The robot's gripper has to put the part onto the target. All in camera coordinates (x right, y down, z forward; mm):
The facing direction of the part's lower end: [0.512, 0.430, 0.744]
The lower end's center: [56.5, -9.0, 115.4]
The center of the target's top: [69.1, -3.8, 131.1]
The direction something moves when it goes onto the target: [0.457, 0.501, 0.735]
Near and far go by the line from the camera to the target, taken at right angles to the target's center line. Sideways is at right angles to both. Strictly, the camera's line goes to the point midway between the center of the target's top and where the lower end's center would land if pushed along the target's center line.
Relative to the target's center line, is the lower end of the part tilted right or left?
right
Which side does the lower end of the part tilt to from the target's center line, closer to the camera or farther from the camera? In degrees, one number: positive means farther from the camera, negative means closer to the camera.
4
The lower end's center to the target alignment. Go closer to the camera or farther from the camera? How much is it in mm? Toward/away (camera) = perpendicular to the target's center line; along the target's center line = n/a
5.1 mm farther
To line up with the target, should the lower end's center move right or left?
right
